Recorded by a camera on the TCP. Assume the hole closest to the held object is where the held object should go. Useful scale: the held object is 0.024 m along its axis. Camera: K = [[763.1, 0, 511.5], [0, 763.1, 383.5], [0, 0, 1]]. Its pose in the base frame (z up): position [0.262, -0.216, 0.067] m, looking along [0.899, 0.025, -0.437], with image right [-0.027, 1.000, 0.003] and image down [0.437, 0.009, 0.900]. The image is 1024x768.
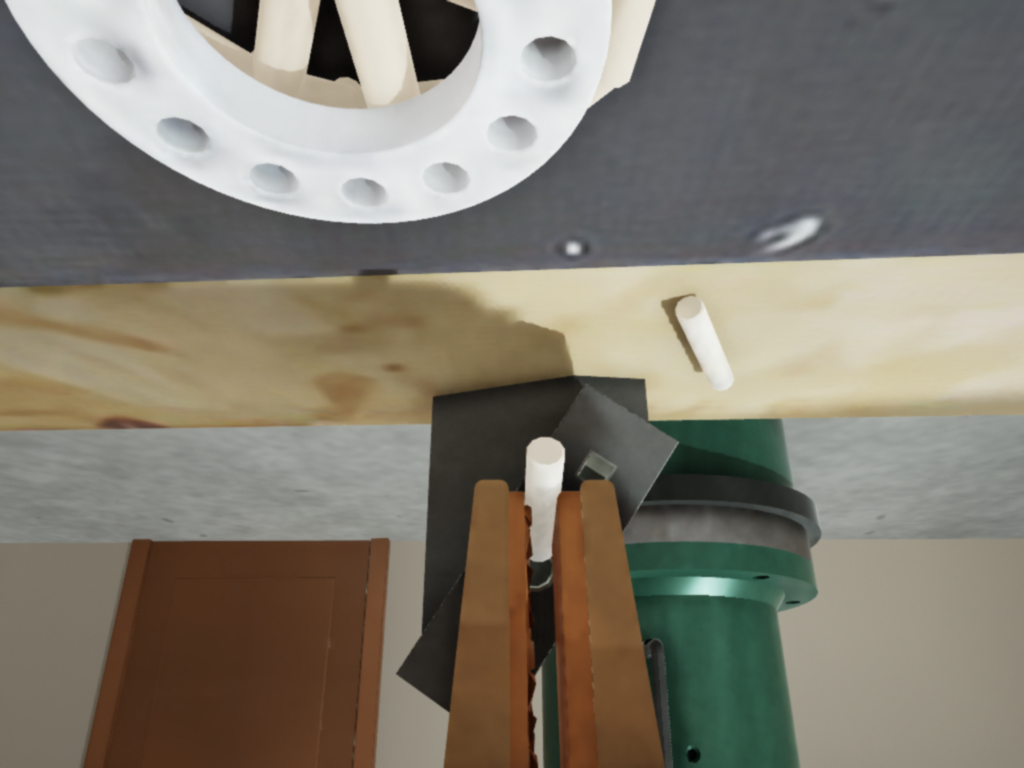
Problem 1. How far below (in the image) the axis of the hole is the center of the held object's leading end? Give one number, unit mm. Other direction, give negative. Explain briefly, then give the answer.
Leading end at [538, 548], hole at [534, 567]
Gap along the axis ≈ 7.0 mm
Pushed straight in, it lands at [538, 549]
Its miss has a component of 18.2 px up in the image
Scale that way ≈ 6.71 px/mm
Offset = 18.2 / 6.71 = 2.7 mm
=> -2.7
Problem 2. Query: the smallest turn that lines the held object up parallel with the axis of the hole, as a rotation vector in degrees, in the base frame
[-1, 28, 2]
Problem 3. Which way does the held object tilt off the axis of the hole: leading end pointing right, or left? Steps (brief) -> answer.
Leading end at [538, 548]
20 mm back along its center line: [544, 467]
If it were straight, that would be at [540, 543]
The difference has a component of 4.8 px right
At about 8.21 px/mm, that's 4.8 / 8.21 = 0.6 mm
Its rear end leans asin(0.6 / 20) = 2° that way, so its leading end points left
=> Left
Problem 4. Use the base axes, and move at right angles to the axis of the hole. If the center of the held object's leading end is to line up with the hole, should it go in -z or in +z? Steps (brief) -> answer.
Move right ≈ -0.6 mm, along [-0.05, 1.00, 0.01]
Move down in the image ≈ 2.7 mm, along [0.21, 0.00, 0.98]
z: -0.6 × 0.01 + 2.7 × 0.98 = 2.6 mm
=> +z
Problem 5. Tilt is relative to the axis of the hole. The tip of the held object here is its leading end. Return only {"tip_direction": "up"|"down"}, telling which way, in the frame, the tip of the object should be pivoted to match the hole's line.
{"tip_direction": "up"}
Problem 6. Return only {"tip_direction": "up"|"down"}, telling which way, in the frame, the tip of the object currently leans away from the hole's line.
{"tip_direction": "down"}
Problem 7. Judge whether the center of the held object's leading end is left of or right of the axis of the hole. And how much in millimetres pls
Right, 0.6 mm
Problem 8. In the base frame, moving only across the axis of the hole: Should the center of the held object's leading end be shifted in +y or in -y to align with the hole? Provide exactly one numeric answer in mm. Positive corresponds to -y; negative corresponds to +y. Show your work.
Move right ≈ -0.6 mm, along [-0.05, 1.00, 0.01]
Move down in the image ≈ 2.7 mm, along [0.21, 0.00, 0.98]
y: -0.6 × 1.0 + 2.7 × 0.0 = -0.6 mm
=> 0.6
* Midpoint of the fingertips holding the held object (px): [541, 508]
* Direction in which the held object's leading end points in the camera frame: [-0.01, 0.66, 0.75]
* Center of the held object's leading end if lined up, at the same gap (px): [534, 567]
